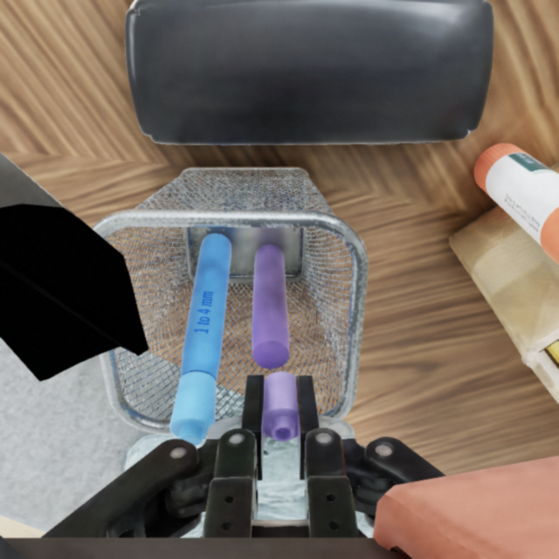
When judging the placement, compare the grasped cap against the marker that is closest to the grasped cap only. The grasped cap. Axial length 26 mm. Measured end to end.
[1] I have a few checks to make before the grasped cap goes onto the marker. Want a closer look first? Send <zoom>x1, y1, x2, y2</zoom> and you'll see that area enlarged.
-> <zoom>210, 300, 360, 450</zoom>
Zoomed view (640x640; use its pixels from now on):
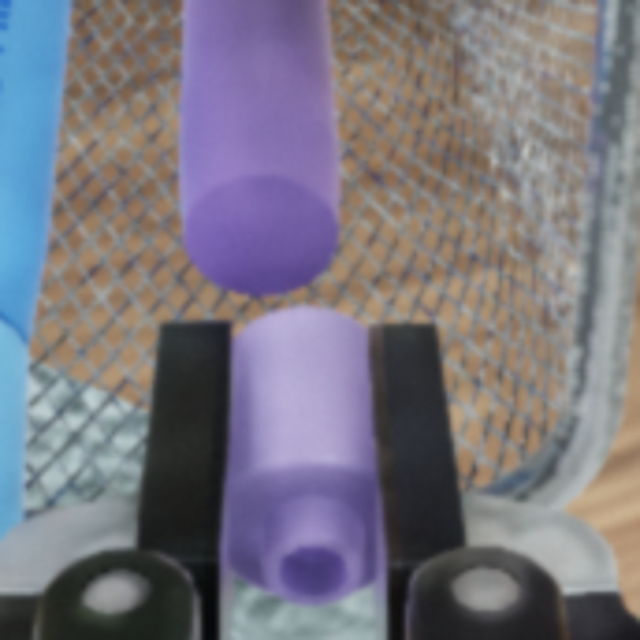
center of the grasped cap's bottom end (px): (305, 365)
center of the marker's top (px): (261, 237)
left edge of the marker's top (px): (181, 236)
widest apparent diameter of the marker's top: 158 px
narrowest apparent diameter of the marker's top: 124 px
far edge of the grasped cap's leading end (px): (304, 425)
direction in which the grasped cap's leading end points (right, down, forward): [-0.02, -0.51, 0.86]
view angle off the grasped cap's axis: 43 degrees
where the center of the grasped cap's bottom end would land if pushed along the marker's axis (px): (304, 290)
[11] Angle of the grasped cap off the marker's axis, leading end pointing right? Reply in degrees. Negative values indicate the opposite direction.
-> -1
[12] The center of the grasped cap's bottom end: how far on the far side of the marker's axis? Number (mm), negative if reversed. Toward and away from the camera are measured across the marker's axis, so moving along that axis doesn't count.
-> 6.9
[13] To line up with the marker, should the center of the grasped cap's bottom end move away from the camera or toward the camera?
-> toward
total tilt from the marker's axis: 1 degree
